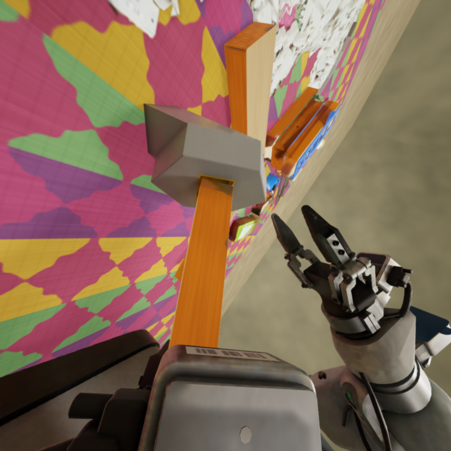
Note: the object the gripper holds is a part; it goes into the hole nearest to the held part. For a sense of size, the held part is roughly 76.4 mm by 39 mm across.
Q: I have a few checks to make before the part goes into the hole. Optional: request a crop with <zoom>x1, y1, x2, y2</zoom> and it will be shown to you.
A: <zoom>100, 150, 350, 400</zoom>
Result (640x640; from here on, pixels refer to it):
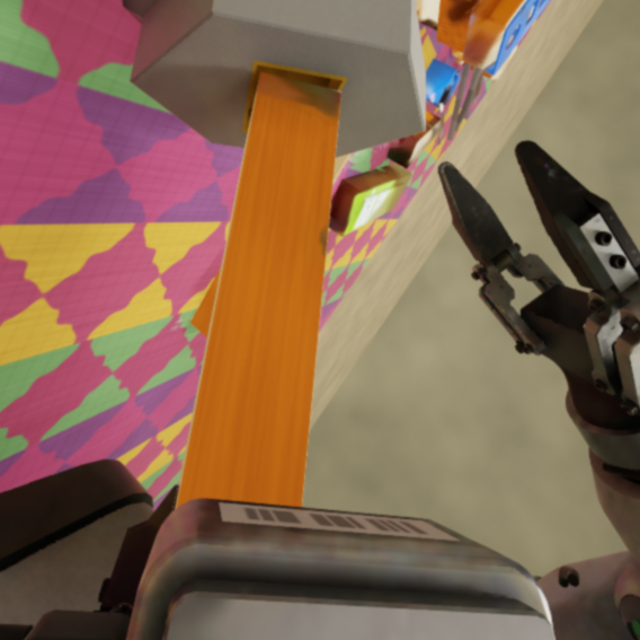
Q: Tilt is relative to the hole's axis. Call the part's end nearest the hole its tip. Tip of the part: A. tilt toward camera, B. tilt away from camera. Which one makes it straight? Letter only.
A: A
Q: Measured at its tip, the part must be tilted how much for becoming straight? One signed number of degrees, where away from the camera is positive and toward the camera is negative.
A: -9°
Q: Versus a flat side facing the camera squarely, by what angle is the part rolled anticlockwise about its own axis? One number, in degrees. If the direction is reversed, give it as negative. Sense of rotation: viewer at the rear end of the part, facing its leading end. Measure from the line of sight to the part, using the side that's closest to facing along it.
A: -6
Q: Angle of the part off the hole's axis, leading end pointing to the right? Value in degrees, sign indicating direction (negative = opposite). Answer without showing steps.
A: 3
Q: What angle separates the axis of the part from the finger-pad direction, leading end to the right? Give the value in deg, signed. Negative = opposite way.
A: 0
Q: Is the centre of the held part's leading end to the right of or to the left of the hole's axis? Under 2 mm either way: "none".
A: none
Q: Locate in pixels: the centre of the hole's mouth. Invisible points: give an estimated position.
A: (287, 108)
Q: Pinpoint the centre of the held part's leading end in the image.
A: (287, 122)
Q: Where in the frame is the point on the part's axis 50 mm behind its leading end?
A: (274, 207)
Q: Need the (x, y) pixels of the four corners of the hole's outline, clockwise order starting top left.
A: (257, 64), (342, 80), (309, 140), (244, 130)
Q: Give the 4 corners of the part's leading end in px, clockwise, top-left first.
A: (260, 69), (341, 89), (306, 162), (244, 148)
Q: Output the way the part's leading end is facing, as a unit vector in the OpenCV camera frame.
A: [0.10, -0.90, 0.43]
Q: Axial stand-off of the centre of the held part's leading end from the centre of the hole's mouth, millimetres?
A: 8.3 mm
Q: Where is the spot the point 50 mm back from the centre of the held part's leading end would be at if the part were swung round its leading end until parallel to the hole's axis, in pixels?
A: (278, 212)
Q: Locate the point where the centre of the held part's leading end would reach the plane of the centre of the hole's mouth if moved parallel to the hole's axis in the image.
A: (288, 108)
